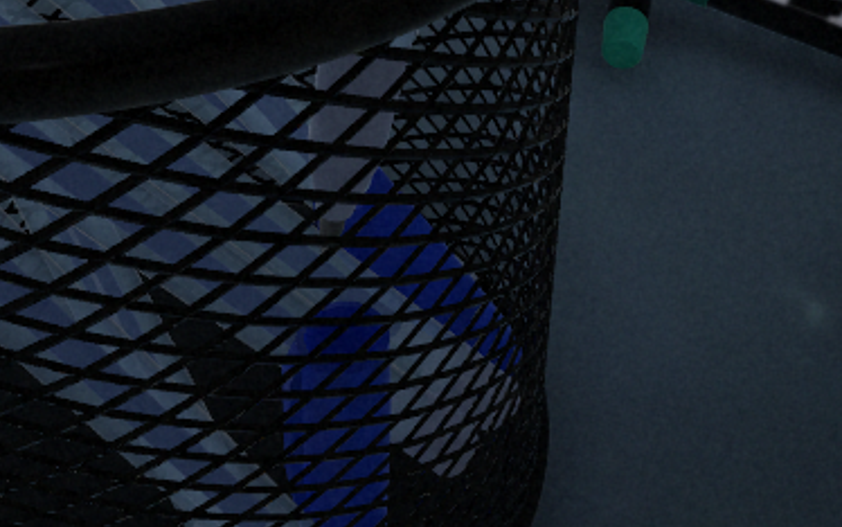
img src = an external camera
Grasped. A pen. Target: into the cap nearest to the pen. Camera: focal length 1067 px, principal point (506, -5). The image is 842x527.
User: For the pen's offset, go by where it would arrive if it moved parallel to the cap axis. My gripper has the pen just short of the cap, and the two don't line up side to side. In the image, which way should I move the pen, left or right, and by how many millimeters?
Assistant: Right, 1.3 mm
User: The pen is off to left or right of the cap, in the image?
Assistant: Left
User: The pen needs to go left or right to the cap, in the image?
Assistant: Right
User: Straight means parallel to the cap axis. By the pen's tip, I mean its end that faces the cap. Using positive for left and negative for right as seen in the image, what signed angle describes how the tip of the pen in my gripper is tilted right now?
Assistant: 10°
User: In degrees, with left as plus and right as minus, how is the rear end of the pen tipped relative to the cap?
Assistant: -10°
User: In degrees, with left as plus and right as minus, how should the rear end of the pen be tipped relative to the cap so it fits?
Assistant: +10°
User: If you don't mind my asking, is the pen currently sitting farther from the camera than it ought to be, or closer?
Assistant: closer
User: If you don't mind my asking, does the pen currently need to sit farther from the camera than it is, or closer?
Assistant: farther
